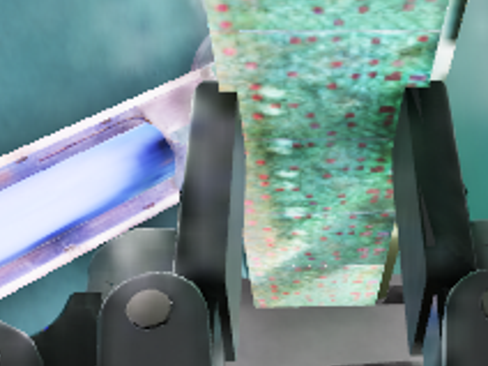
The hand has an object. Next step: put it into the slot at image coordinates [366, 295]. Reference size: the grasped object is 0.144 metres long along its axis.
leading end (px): [320, 298]
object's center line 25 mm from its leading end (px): [322, 263]
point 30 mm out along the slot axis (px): [375, 249]
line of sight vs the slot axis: 20.8°
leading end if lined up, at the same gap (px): [366, 294]
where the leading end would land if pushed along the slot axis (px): [320, 299]
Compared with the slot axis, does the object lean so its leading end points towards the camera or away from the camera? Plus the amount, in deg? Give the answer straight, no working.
1.1° away
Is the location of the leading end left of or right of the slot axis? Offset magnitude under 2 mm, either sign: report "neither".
left
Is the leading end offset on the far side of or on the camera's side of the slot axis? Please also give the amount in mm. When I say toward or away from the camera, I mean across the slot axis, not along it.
3 mm to the camera's side
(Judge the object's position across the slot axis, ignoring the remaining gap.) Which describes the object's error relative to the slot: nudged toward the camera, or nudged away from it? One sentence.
It's nudged toward the camera.
